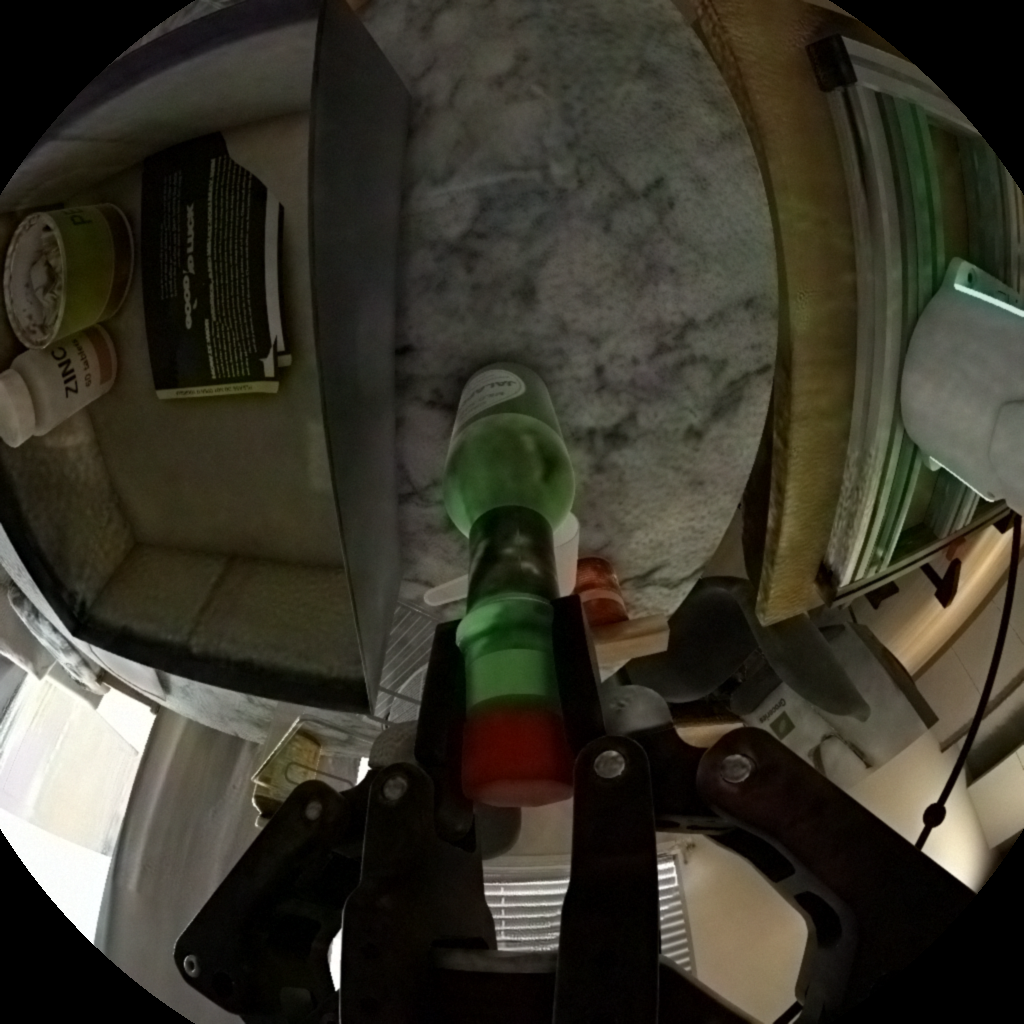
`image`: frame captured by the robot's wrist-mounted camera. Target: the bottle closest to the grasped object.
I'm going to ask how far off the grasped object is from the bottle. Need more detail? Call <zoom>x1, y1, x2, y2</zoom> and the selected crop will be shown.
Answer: <zoom>410, 640, 580, 810</zoom>
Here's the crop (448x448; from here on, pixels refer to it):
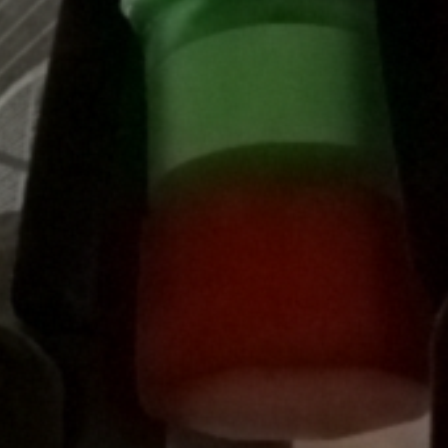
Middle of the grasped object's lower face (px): (289, 250)
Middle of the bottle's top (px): (285, 206)
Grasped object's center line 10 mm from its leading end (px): (293, 366)
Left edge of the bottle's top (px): (146, 209)
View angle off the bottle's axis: 64°
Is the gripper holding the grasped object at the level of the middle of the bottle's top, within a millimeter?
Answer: No
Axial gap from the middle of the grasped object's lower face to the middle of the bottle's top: 3.2 mm
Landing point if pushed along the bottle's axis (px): (288, 215)
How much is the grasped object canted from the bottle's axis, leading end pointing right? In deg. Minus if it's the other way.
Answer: 1
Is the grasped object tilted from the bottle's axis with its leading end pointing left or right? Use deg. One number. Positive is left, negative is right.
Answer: -1
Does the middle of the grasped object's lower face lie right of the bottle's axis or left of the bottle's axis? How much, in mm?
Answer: Right, 0.2 mm
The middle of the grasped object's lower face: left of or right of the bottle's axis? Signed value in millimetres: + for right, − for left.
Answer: 0.2
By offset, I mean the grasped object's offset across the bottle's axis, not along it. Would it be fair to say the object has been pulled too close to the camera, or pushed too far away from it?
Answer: pushed
